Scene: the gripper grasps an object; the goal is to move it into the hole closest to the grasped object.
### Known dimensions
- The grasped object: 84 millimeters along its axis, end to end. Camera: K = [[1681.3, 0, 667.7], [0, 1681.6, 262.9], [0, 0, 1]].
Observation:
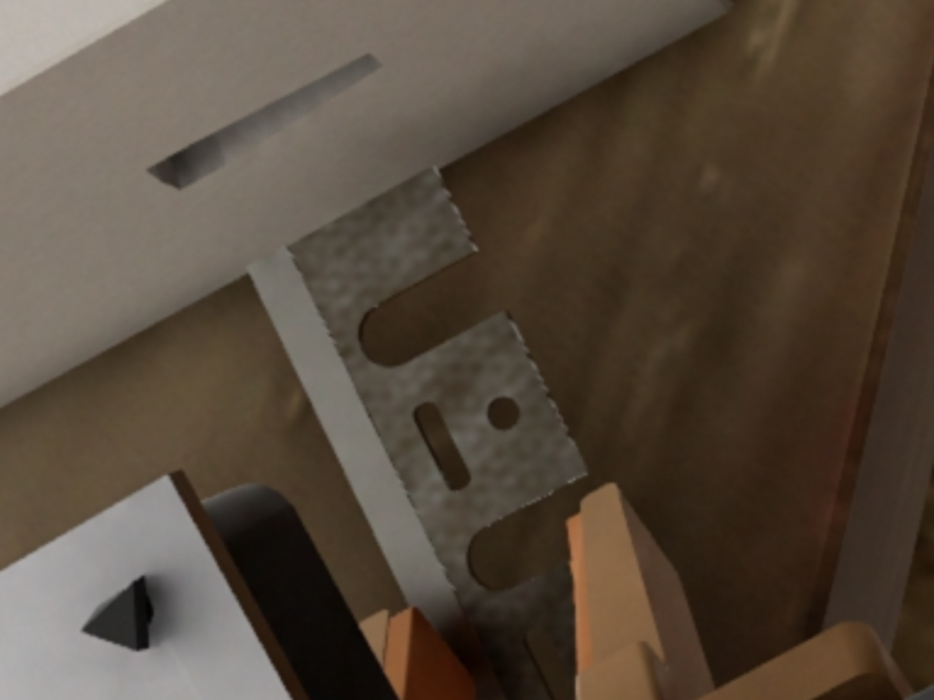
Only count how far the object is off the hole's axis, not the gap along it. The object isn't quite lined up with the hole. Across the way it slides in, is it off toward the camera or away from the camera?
away

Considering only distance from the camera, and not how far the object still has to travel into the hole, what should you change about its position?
Move it closer to the camera

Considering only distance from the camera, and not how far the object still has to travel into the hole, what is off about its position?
It is too far from the camera

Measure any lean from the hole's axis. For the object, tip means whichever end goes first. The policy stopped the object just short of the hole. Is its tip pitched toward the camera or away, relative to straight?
Its tip is pitched toward the camera.

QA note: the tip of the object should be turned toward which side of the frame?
Right

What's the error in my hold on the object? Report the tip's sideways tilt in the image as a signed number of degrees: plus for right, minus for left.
-5°

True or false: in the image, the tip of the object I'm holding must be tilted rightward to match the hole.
True

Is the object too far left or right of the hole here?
right

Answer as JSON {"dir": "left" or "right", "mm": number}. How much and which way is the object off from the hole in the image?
{"dir": "right", "mm": 4}

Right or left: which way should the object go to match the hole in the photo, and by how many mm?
Left, 4 mm
